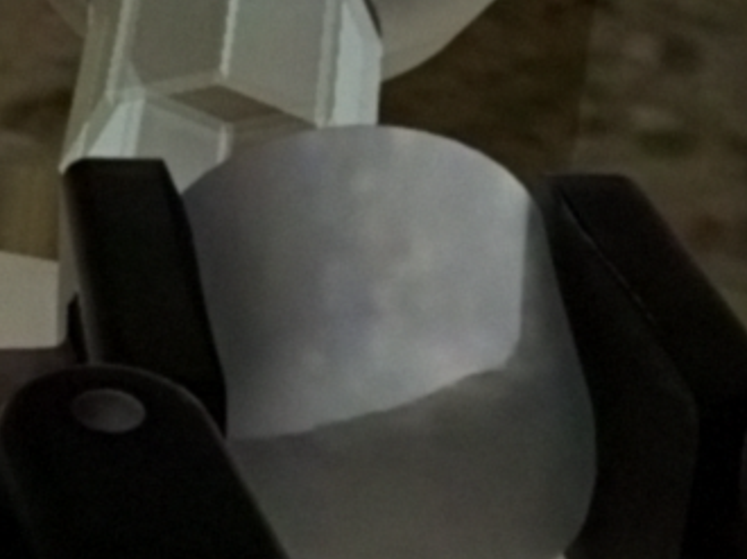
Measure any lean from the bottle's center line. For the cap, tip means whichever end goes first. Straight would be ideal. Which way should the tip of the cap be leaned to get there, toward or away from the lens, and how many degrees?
Toward the lens, 2°

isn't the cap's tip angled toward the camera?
no

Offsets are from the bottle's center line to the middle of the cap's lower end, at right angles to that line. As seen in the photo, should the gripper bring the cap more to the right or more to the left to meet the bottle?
It should bring it more to the left.

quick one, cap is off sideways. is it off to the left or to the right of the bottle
to the right

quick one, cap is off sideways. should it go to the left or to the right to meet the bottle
to the left

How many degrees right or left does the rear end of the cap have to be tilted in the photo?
11° left.

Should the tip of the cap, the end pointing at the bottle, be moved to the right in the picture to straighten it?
Yes

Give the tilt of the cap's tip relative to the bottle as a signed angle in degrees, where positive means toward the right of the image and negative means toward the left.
-11°

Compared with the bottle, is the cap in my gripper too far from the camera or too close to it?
It's too close to the camera.

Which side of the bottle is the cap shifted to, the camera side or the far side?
The camera side, 2.2 mm.
